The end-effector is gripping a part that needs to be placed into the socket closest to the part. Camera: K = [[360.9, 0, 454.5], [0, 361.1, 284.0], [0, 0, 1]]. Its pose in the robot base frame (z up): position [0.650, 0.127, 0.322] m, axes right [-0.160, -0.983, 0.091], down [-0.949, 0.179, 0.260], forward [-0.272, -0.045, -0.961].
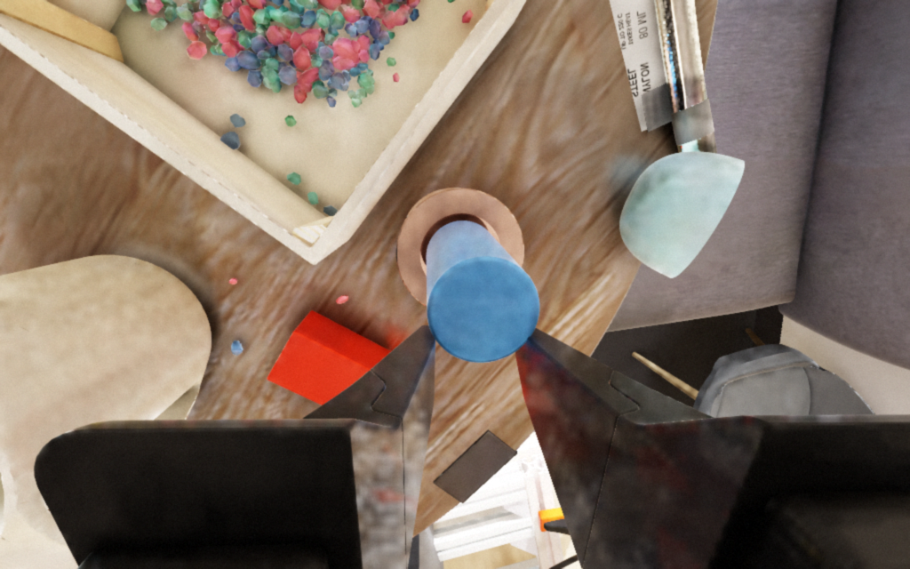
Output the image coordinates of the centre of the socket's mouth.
(461, 255)
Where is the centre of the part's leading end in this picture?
(462, 256)
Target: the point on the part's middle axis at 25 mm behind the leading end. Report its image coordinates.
(469, 273)
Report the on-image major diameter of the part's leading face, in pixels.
71
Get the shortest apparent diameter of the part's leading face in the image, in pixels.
69
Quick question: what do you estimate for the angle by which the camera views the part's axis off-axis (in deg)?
15
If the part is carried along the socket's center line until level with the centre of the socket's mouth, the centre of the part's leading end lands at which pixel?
(460, 254)
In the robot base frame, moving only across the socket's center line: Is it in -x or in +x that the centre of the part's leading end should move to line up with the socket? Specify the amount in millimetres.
0.4 mm -x
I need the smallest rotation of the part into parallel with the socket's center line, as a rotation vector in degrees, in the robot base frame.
[1, 3, 0]
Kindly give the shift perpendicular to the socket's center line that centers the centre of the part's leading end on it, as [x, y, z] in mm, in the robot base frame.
[-0.4, -0.1, 0.0]
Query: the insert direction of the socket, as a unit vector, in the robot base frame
[0.00, 0.00, -1.00]
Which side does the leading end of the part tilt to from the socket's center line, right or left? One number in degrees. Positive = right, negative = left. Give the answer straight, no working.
+1
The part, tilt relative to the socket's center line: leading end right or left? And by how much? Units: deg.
1° right
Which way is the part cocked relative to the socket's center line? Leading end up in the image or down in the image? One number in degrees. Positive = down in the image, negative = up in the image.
-3
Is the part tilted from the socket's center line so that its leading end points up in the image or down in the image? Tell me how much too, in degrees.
3° up
